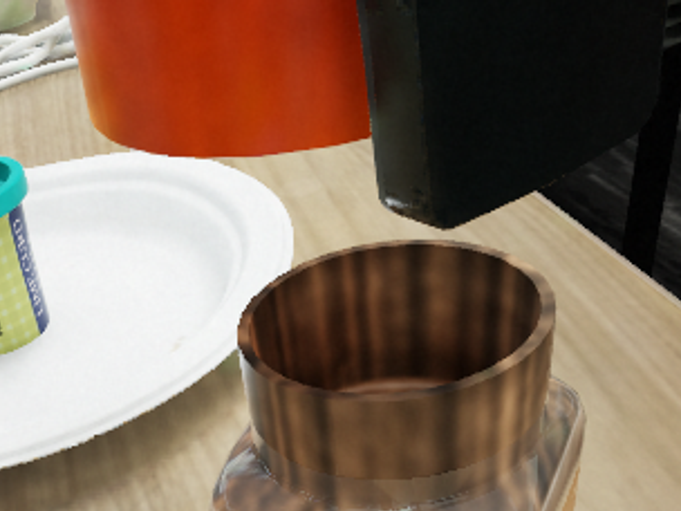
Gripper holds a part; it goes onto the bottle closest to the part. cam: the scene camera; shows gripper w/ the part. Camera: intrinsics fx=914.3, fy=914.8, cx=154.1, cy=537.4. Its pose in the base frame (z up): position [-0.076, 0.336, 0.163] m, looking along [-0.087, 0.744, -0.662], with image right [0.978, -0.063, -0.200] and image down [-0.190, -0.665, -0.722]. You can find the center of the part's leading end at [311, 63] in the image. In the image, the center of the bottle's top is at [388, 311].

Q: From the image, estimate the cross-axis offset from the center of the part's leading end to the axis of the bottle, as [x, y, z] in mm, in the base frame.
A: [7.3, 2.8, 0.0]
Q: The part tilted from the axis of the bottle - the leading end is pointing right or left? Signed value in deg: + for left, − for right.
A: 0
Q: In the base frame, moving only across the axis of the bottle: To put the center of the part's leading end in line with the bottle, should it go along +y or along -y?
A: +y
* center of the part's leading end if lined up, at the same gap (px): [379, 38]
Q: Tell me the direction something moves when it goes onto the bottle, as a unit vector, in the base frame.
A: [0.00, 0.00, -1.00]
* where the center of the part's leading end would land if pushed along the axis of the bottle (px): [333, 335]
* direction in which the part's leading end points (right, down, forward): [0.20, 0.72, 0.66]
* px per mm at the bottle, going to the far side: 4.3
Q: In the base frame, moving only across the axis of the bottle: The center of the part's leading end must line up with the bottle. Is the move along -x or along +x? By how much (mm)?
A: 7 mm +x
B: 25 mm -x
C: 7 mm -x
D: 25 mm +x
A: A
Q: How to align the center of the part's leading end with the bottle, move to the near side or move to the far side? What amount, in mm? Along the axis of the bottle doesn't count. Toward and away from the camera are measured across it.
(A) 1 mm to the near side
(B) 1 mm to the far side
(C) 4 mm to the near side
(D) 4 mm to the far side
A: D
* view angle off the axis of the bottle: 60°
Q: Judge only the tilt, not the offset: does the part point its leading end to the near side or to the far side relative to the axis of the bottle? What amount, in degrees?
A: 0°
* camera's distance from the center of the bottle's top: 11.7 cm
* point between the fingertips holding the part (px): [340, 129]
